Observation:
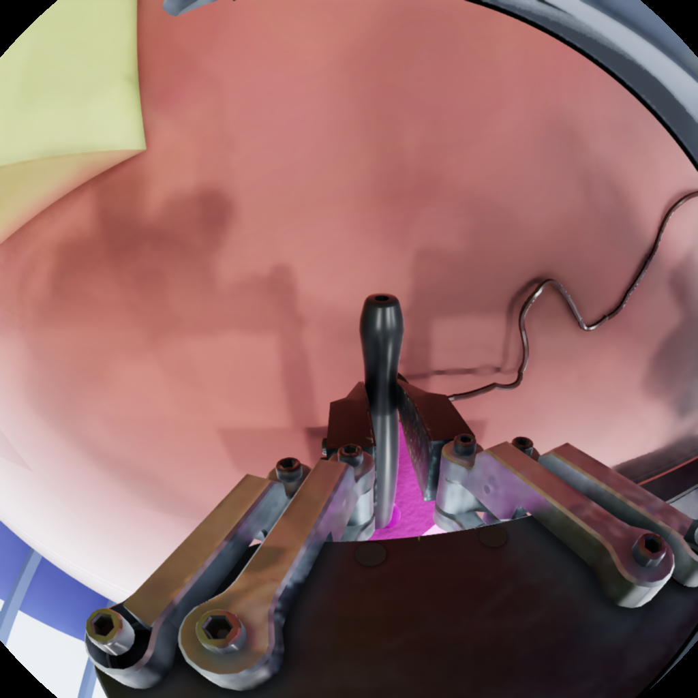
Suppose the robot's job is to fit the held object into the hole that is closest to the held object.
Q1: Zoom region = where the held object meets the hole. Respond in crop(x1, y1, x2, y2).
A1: crop(290, 410, 430, 550)
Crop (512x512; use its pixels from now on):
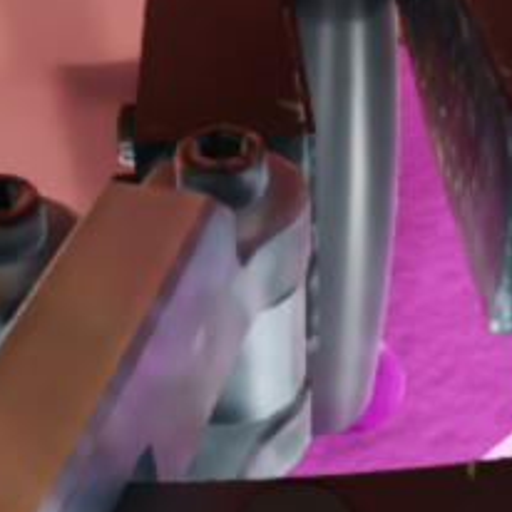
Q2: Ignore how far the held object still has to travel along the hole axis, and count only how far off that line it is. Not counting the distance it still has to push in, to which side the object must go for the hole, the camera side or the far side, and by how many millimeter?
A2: To the far side, 3.9 mm.
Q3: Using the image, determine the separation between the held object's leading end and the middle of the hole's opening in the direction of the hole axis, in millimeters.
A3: 3.5 mm
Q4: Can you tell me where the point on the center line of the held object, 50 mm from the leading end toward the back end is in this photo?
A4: x=321, y=226
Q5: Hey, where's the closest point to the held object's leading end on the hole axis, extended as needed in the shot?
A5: x=344, y=372
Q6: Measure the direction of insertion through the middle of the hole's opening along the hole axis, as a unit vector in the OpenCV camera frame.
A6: [0.05, 0.85, 0.52]
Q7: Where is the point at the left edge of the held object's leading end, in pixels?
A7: x=258, y=387
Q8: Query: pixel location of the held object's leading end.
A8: x=315, y=390
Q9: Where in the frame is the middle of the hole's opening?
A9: x=343, y=381
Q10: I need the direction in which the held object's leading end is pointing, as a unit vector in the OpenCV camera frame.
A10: [0.05, 0.85, 0.52]
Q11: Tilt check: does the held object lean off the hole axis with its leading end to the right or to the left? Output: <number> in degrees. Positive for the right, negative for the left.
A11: 0
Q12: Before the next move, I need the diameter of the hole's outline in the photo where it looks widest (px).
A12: 124 px
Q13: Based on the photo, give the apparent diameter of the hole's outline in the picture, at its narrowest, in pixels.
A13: 104 px
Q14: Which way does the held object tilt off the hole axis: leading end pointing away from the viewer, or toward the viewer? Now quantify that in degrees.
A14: 0 degrees
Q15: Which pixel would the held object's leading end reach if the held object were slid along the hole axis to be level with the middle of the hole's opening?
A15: x=314, y=398
